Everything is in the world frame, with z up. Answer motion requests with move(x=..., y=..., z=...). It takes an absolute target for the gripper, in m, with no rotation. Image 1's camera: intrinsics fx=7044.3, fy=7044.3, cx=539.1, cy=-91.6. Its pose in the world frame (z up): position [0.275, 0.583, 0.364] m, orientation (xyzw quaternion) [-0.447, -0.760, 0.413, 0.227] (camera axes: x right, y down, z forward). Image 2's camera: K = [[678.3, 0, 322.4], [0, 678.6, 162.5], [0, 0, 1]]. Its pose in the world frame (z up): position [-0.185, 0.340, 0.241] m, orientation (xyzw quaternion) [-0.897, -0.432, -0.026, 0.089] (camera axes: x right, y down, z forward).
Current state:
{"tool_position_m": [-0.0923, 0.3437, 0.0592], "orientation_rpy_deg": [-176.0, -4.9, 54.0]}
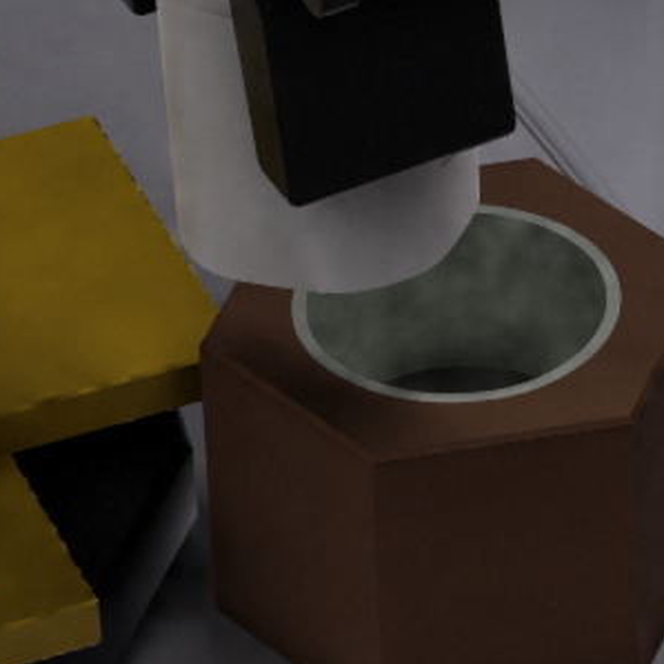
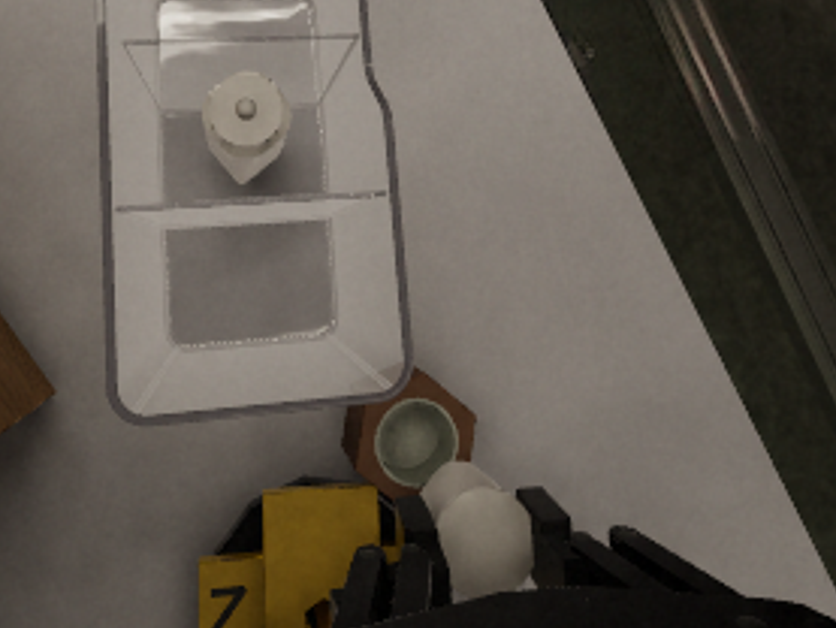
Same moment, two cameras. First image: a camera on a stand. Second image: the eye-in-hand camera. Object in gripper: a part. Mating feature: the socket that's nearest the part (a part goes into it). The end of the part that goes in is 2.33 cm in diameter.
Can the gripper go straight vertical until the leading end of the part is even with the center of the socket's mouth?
move(x=-0.0923, y=0.3437, z=0.0419)
